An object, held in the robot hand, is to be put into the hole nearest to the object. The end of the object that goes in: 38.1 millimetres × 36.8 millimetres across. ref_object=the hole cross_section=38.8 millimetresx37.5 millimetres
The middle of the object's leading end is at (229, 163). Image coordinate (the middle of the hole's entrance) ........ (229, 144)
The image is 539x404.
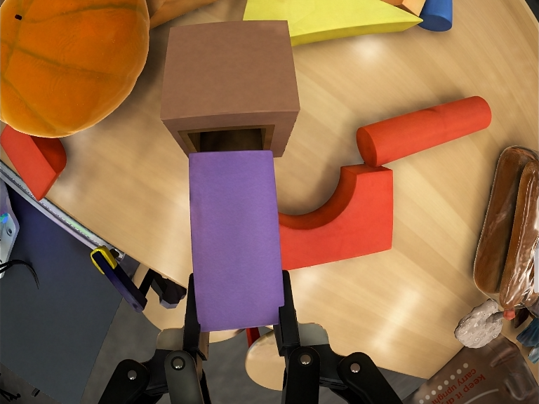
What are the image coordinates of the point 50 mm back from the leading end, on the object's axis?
(235, 266)
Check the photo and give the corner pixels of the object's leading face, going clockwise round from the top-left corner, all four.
(188, 151), (273, 149), (260, 172), (195, 174)
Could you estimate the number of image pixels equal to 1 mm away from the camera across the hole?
0.7
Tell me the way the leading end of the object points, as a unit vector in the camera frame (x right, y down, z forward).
[-0.08, -0.99, 0.15]
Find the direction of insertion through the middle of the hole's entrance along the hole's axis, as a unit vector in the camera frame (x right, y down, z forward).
[-0.07, -0.99, 0.14]
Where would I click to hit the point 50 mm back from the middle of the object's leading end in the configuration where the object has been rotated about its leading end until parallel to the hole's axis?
(235, 266)
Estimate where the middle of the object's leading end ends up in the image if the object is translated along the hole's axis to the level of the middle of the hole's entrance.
(228, 139)
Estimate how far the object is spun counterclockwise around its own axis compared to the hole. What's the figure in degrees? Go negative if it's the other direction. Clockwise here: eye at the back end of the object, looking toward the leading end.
-7
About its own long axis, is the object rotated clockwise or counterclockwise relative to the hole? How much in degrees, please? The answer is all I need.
clockwise, 7°
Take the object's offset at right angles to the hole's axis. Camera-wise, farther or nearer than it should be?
Nearer
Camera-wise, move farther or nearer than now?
Farther
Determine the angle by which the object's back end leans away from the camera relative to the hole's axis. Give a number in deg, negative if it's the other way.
-1
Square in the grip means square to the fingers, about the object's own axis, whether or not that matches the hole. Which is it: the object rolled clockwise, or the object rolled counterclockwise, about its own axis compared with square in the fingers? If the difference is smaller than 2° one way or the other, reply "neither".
clockwise
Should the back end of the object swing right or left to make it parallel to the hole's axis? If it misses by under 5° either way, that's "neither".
neither
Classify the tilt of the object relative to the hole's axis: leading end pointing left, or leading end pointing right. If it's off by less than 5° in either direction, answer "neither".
neither
